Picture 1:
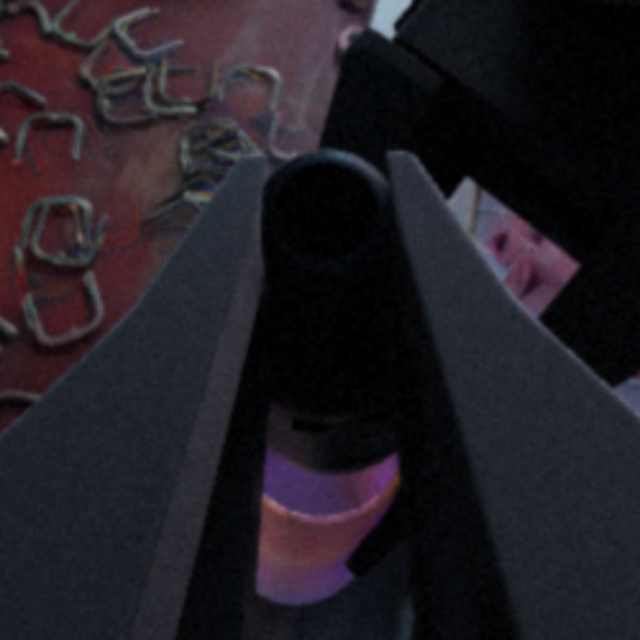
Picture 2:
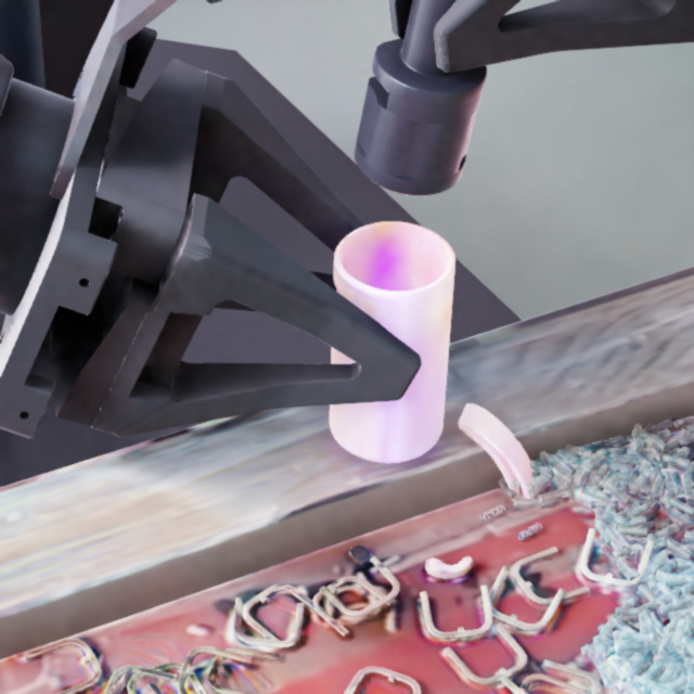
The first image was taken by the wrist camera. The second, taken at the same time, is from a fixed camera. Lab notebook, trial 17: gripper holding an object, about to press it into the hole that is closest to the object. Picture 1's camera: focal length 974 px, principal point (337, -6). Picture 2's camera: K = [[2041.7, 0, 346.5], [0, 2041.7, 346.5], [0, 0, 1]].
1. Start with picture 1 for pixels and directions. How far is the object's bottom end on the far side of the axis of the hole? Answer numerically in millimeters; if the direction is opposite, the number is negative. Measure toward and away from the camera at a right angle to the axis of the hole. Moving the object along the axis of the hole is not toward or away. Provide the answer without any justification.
-2.4

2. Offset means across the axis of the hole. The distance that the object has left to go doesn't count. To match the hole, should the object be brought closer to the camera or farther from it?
Farther

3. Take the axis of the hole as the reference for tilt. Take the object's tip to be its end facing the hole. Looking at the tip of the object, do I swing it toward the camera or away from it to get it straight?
Toward

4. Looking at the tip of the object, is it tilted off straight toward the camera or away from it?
Away
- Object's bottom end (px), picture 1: (334, 372)
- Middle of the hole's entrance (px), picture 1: (320, 423)
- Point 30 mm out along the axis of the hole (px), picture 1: (338, 351)
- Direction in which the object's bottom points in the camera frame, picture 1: [0.01, 0.61, 0.79]
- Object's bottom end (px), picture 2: (407, 163)
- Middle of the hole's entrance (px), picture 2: (394, 256)
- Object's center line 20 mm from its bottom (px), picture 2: (422, 97)
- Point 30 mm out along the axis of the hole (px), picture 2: (399, 160)
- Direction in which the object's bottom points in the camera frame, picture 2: [-0.16, 0.73, 0.66]
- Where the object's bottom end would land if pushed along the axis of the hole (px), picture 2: (402, 254)
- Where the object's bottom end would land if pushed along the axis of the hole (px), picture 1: (317, 438)
